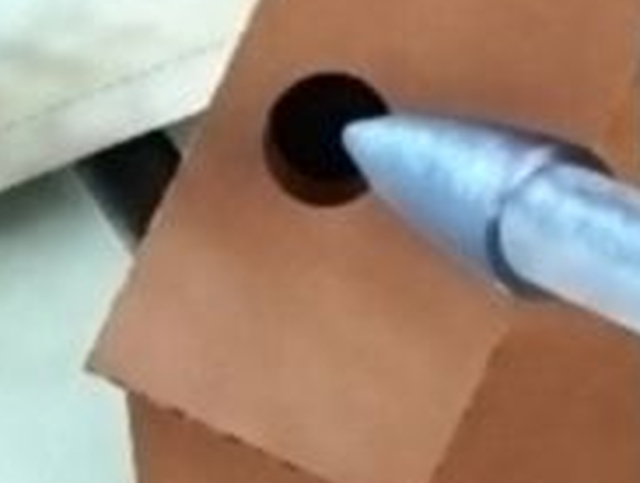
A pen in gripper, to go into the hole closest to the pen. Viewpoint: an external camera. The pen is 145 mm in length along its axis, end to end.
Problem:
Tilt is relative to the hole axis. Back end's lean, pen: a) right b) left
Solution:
a

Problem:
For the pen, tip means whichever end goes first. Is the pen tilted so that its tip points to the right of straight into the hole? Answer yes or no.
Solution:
no

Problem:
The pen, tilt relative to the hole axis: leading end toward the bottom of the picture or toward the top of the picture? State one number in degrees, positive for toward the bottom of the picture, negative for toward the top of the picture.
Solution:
-5

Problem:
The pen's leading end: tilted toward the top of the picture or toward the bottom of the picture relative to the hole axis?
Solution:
Up

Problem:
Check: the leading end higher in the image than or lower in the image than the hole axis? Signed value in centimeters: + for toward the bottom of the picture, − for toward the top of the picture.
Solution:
-0.04

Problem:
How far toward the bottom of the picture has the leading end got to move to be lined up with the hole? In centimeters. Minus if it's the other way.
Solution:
+0.04

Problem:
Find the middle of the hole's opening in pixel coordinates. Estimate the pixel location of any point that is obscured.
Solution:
(328, 139)

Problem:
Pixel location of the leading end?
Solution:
(355, 136)

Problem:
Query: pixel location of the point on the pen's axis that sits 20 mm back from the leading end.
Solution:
(486, 192)

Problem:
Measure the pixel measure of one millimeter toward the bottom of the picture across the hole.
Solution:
14.7

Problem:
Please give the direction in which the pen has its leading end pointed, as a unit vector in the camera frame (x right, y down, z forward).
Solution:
[-0.37, -0.20, 0.91]

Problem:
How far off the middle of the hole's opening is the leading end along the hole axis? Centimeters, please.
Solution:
Can't tell exactly from nearly end-on: about 0.00 to 1.90 cm. A side view would settle it.

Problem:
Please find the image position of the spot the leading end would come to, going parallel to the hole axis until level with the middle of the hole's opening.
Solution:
(355, 133)

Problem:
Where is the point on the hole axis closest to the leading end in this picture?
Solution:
(327, 142)
